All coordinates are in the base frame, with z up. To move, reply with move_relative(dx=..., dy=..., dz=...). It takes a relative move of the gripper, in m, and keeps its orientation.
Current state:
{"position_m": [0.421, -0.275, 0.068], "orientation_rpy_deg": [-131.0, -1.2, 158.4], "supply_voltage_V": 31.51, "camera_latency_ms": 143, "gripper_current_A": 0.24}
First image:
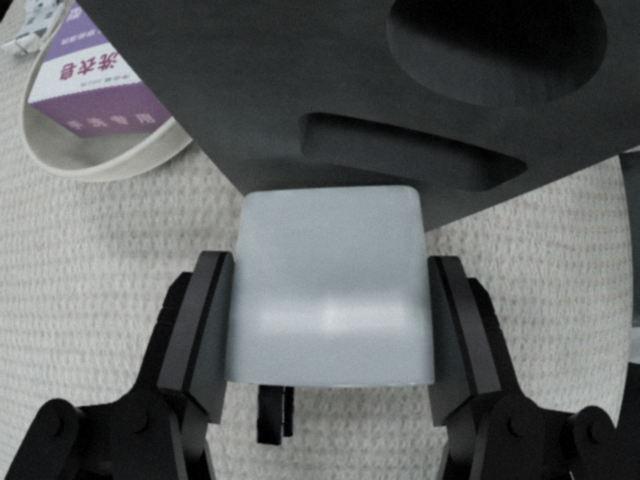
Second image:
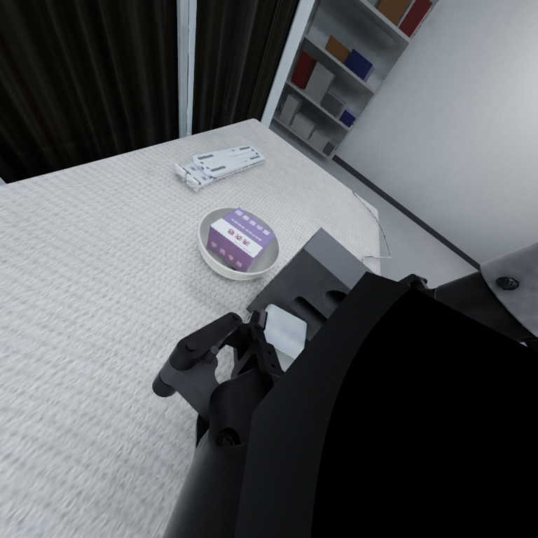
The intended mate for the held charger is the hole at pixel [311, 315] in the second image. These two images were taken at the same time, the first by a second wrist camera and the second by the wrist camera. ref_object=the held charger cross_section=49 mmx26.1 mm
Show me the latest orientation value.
[-131.0, -1.2, 158.4]

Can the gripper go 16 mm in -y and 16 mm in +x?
move_relative(dx=0.016, dy=-0.016, dz=0.000)
